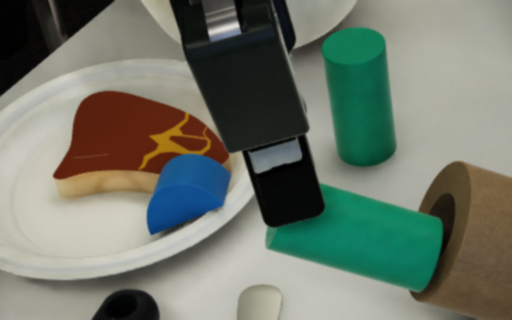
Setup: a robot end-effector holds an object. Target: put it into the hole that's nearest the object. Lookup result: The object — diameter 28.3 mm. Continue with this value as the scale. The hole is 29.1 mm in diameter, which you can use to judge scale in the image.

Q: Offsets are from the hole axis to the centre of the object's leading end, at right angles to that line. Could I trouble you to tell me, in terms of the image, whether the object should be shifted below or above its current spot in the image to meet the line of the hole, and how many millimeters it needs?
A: Above, 9.6 mm
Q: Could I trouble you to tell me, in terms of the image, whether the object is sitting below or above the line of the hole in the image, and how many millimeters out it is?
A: Below, 9.6 mm
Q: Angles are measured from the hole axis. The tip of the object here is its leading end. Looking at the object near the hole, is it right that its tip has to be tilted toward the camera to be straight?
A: No
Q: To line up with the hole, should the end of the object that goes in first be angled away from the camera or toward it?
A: away
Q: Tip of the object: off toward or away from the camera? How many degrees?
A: Toward, 5.3°
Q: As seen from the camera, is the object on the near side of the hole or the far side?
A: near
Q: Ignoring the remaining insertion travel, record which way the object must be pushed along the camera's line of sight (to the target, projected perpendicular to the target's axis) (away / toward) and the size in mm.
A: Away, 7.1 mm
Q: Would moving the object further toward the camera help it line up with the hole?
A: No
